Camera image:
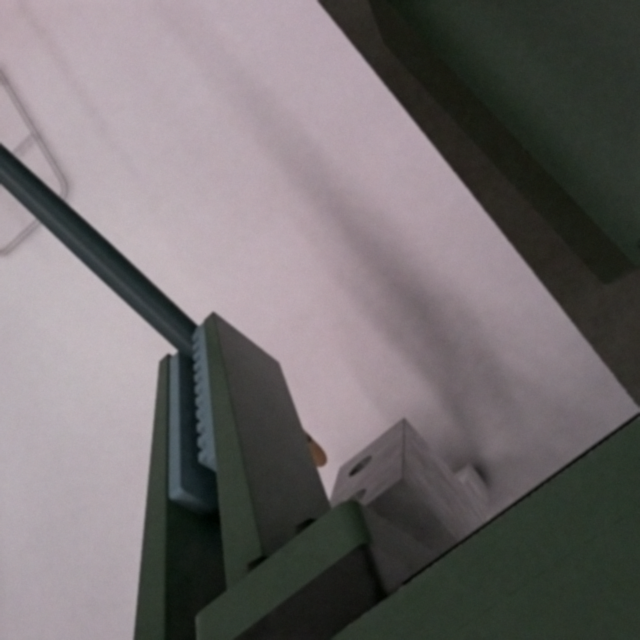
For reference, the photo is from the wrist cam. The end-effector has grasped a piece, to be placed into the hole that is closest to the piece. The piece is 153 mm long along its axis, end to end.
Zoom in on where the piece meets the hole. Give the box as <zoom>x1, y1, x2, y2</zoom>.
<zoom>290, 450, 390, 550</zoom>
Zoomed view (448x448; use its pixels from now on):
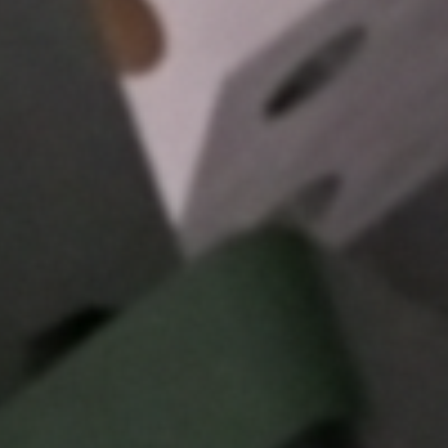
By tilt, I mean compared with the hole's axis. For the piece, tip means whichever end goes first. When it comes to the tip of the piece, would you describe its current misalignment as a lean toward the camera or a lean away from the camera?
Away
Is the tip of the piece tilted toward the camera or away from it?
away
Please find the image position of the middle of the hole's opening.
(281, 229)
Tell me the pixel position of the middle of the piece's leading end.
(155, 69)
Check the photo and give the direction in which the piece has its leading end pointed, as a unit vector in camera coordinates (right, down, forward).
[0.67, 0.69, 0.26]
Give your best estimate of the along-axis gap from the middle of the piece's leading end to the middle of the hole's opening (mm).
12 mm
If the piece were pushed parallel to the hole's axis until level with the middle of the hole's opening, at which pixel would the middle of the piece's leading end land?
(287, 222)
